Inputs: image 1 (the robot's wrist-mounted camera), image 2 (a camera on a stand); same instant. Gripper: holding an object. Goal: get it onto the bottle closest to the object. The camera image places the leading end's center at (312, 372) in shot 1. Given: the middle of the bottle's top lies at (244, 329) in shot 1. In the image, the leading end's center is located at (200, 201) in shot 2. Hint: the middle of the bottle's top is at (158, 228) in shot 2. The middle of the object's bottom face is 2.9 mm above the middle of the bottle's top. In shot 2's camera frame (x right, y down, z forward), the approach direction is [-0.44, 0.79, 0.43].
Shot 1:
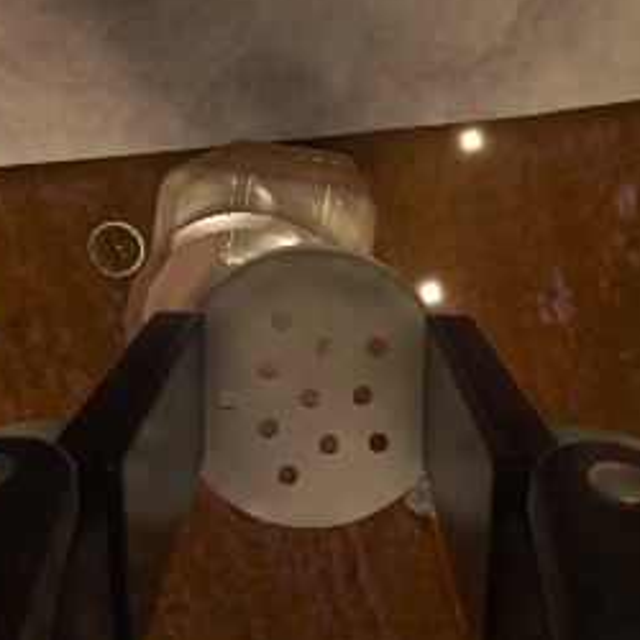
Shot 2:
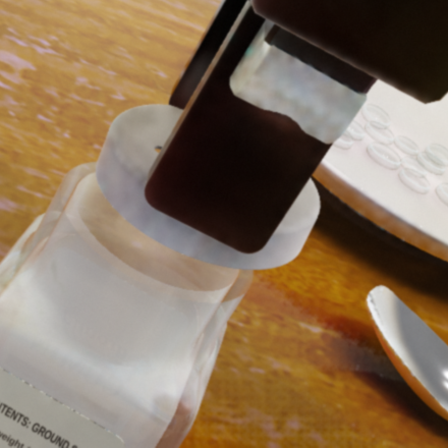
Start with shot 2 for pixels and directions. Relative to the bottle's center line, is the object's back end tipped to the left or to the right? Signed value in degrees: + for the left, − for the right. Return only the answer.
7

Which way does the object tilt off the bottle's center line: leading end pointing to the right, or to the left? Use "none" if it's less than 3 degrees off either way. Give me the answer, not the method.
right

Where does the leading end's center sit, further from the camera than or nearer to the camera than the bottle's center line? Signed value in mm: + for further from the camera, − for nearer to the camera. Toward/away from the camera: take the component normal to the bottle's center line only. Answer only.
11.6

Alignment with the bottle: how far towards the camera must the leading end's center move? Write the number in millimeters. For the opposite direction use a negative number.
11.6
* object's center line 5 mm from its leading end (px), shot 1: (312, 383)
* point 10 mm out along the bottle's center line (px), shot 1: (236, 355)
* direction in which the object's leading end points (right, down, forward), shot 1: [-0.02, -0.05, 1.00]
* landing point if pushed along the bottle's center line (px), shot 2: (193, 213)
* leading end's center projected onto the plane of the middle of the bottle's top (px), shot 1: (312, 364)

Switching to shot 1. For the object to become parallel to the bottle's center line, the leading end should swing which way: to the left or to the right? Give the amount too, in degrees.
left, 1 degree

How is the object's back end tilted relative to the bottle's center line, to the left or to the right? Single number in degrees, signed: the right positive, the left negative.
-1
